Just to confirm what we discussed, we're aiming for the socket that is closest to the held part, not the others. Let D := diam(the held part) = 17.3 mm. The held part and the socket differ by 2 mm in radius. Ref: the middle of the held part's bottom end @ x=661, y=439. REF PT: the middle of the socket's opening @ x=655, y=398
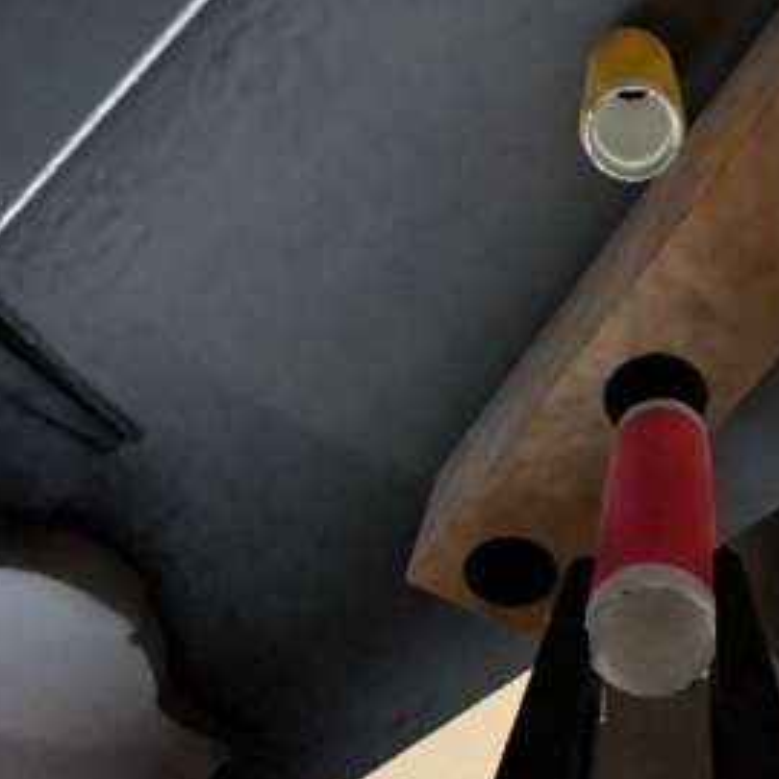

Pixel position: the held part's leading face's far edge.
x=663, y=481

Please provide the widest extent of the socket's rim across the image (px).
97 px

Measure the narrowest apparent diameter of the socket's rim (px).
81 px

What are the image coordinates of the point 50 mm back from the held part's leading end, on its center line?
x=653, y=605

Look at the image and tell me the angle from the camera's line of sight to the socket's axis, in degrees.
32 degrees

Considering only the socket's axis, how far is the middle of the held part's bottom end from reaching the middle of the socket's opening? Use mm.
30.4 mm

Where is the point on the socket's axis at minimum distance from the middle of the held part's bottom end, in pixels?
x=661, y=485

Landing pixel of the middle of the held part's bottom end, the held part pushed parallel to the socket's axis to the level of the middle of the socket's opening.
x=656, y=357

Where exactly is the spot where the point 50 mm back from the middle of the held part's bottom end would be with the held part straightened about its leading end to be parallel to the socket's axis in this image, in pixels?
x=675, y=657

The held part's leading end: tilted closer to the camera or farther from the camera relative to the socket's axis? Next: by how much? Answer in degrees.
Farther, 10 degrees

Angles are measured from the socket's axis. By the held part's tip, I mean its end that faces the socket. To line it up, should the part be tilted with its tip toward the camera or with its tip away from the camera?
Tilt it 10° with its tip toward the camera.

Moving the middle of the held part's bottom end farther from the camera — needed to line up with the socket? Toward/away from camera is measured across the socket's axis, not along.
Yes

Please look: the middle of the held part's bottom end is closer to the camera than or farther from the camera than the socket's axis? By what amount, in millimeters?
Closer, 10.4 mm

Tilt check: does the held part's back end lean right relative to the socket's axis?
No

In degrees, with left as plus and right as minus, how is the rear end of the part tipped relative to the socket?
+3°
